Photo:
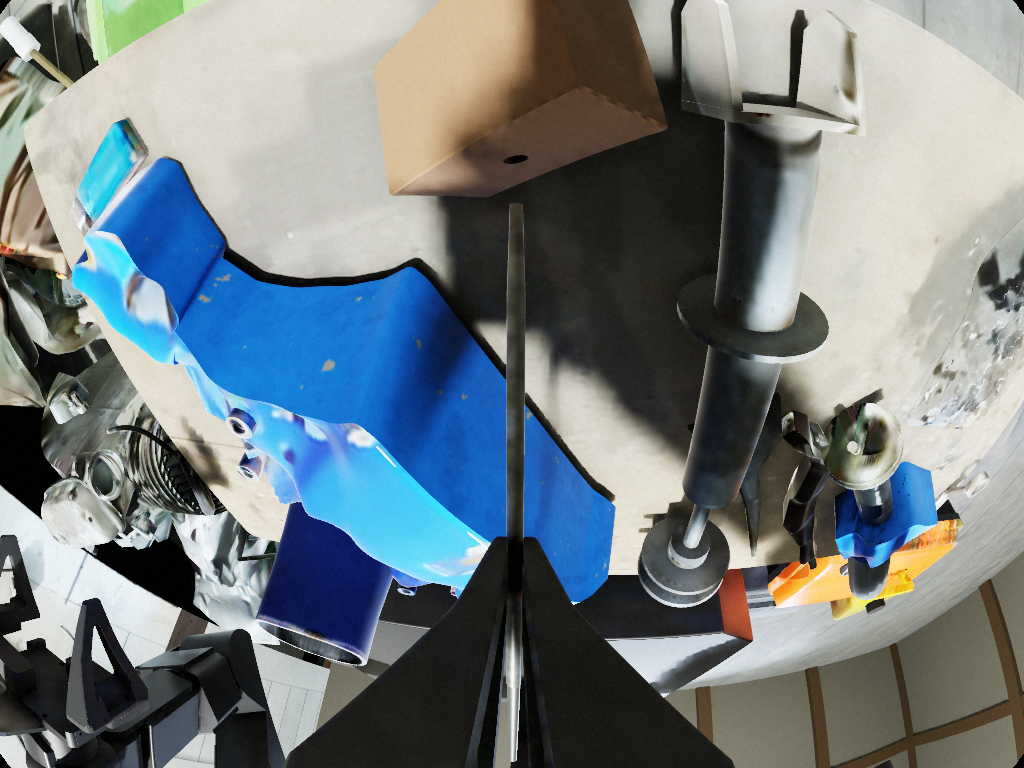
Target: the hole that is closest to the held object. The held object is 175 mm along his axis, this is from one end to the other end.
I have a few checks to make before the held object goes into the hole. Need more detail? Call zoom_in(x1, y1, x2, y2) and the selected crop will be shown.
zoom_in(380, 110, 620, 350)
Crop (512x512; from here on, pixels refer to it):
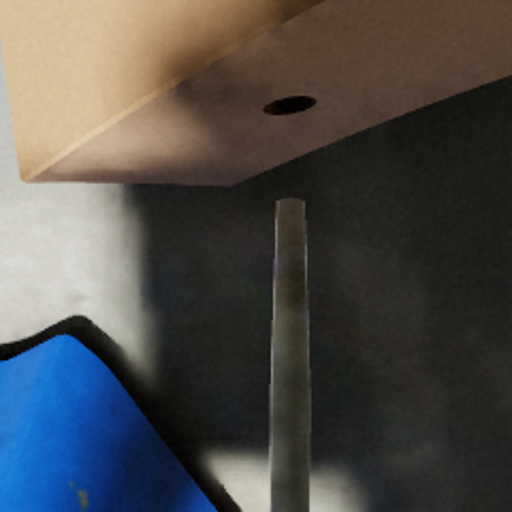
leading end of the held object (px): x=290, y=201
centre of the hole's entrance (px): x=289, y=105
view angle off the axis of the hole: 71°
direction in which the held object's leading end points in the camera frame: [0.00, -0.99, -0.11]
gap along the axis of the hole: 11.2 mm
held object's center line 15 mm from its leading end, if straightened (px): x=315, y=335
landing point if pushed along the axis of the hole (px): x=272, y=107
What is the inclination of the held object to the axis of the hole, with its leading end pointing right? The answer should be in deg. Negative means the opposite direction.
10
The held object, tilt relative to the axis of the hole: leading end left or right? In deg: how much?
10° right
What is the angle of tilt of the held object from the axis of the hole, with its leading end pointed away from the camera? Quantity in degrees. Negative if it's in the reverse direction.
5
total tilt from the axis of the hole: 11°
